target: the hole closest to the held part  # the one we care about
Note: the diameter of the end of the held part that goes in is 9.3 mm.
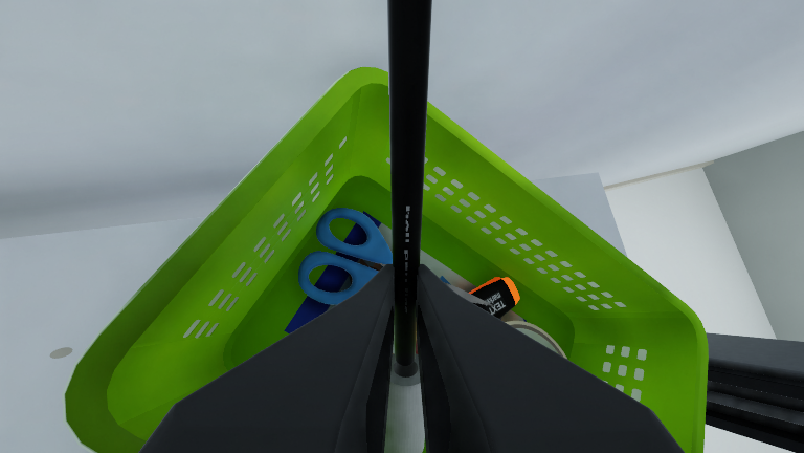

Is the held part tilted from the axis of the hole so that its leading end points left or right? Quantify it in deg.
right, 1°
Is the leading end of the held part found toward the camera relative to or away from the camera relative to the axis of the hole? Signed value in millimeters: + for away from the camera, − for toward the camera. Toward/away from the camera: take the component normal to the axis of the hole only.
2.0
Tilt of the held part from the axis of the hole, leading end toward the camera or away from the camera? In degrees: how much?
away, 17°
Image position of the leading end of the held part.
(404,356)
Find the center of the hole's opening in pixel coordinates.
(405,367)
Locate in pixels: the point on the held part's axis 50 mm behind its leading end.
(406,273)
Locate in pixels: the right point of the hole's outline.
(418,368)
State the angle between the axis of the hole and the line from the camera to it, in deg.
48°
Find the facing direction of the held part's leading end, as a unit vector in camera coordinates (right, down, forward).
[0.00, 0.84, 0.54]
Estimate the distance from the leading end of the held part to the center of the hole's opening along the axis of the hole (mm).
3.9 mm
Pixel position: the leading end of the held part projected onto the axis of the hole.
(405,360)
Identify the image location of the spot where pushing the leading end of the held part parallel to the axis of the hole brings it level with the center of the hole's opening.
(404,364)
